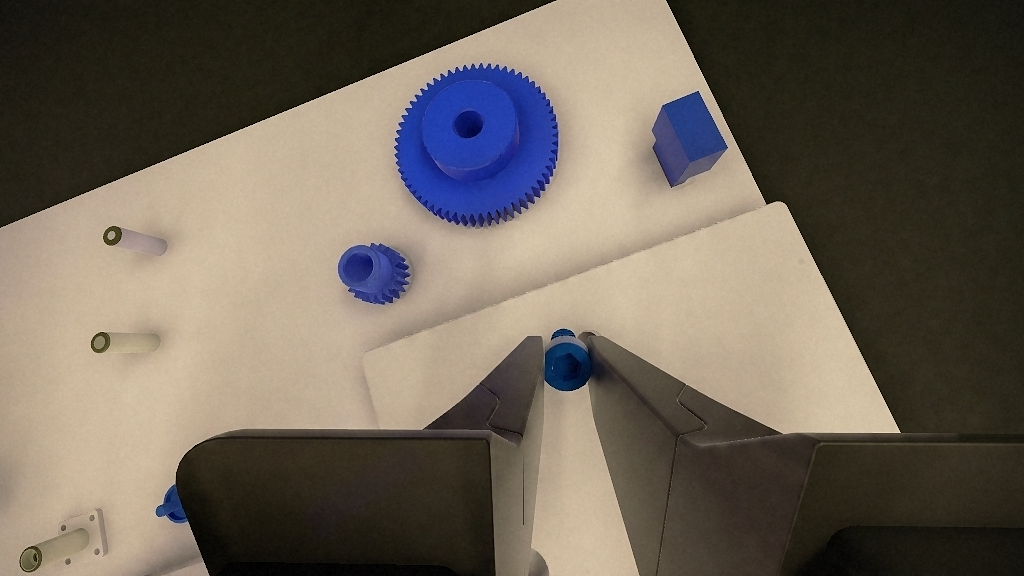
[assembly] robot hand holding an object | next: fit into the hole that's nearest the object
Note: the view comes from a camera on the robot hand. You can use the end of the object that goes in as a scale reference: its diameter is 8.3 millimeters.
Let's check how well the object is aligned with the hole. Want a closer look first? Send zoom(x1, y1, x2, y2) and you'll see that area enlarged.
zoom(510, 280, 630, 400)
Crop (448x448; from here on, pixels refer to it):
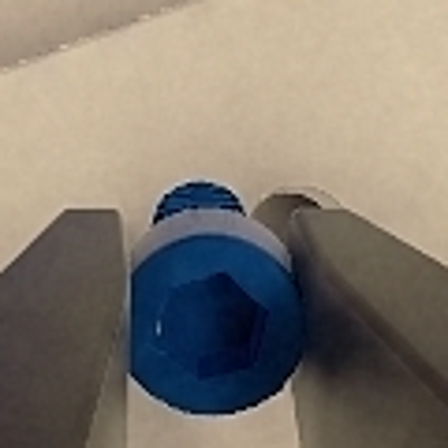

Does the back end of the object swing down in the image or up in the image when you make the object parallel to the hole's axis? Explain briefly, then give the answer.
Leading end at (200, 227)
20 mm back along its center line: (209, 294)
If it were straight, that would be at (202, 222)
The difference has a component of 71.8 px down in the image
At about 14.1 px/mm, that's 71.8 / 14.1 = 5.1 mm
Its back end leans asin(5.1 / 20) = 15° that way, so its leading end points up in the image
Answer: up

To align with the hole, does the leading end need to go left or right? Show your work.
Leading end at (200, 227), hole at (299, 239)
Gap along the axis ≈ 4.5 mm
Pushed straight in, it lands at (199, 227)
Its miss has a component of 99.1 px left
Scale that way ≈ 11.57 px/mm
Offset = 99.1 / 11.57 = 8.6 mm
Answer: right

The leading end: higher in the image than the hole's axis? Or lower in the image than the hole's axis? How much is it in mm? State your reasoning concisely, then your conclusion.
Leading end at (200, 227), hole at (299, 239)
Gap along the axis ≈ 4.5 mm
Pushed straight in, it lands at (199, 227)
Its miss has a component of 11.4 px up in the image
Scale that way ≈ 11.55 px/mm
Offset = 11.4 / 11.55 = 1.0 mm
Answer: 1.0 mm higher
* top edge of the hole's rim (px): (297, 185)
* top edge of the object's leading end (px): (199, 178)
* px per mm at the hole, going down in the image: 11.6
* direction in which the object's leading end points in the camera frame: [0.09, -0.11, 0.99]
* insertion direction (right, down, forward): [0.12, 0.14, 0.98]
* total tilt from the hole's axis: 15°
